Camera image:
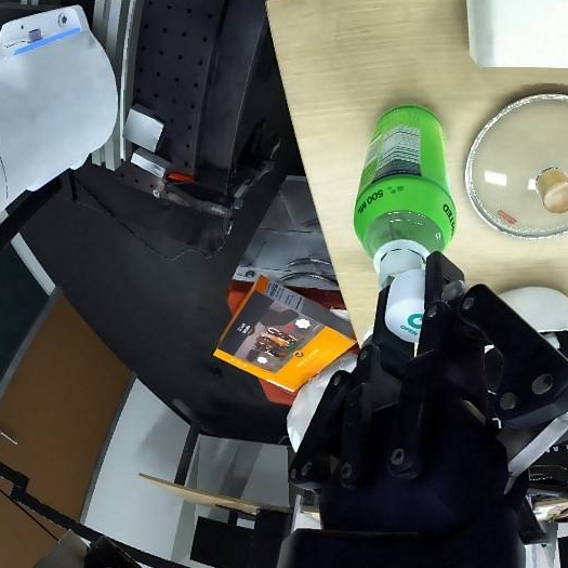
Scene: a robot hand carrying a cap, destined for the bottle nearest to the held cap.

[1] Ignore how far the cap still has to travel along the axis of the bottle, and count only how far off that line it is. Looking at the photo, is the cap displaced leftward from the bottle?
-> No
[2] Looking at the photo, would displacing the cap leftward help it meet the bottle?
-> Yes
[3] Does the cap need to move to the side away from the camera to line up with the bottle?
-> Yes
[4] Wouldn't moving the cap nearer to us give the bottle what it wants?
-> No
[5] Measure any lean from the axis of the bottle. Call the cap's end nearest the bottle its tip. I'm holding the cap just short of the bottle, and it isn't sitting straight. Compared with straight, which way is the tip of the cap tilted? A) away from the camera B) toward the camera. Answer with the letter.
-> A
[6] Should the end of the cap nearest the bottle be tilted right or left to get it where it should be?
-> left
